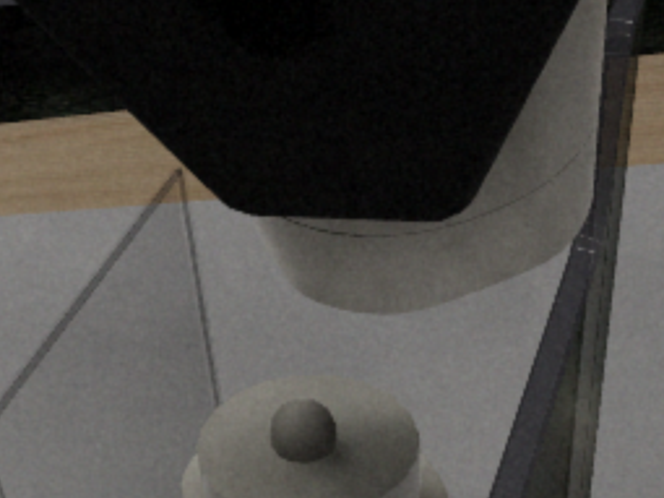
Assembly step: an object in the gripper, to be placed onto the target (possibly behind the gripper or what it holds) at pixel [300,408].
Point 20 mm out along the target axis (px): (280, 214)
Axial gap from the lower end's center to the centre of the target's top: 19.1 mm
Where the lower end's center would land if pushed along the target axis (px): (414, 388)

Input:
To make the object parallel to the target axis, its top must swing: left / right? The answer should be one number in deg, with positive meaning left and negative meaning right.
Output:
-3

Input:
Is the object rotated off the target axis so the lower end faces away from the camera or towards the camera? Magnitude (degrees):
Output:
Away, 12 deg

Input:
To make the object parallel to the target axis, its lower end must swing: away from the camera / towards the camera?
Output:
Towards
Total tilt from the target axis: 12 deg
